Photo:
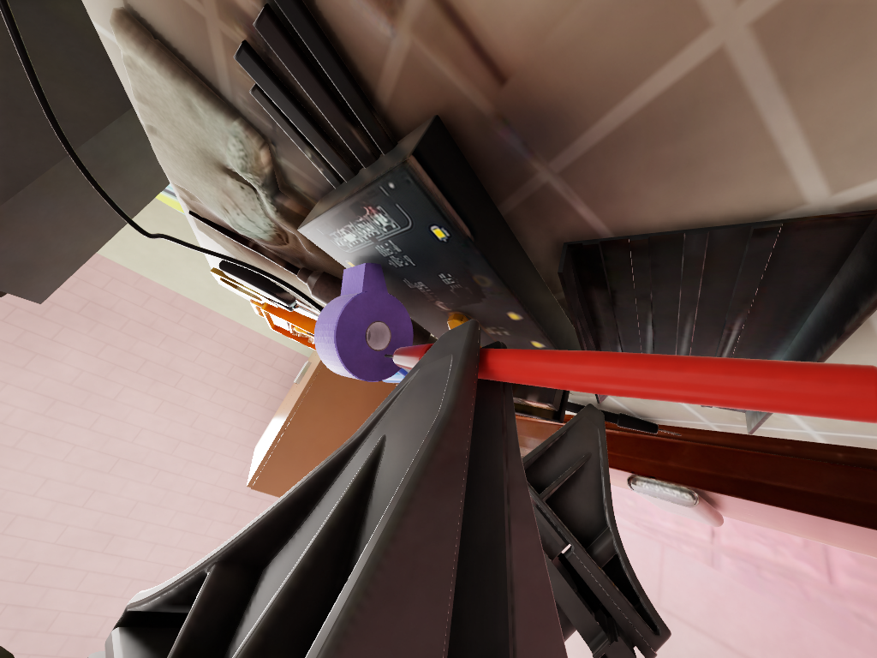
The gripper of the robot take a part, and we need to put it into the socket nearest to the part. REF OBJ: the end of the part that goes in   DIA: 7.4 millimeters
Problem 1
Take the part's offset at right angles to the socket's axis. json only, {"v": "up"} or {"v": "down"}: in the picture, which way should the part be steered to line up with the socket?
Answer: {"v": "up"}

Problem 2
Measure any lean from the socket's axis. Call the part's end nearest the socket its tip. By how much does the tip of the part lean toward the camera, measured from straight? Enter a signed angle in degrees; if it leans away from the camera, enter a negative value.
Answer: -8.5°

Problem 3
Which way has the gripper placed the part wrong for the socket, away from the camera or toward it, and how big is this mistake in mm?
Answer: Away from the camera, 2 mm.

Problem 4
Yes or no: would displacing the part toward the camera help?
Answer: Yes

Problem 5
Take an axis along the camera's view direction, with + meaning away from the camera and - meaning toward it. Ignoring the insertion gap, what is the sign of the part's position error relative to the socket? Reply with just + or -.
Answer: +
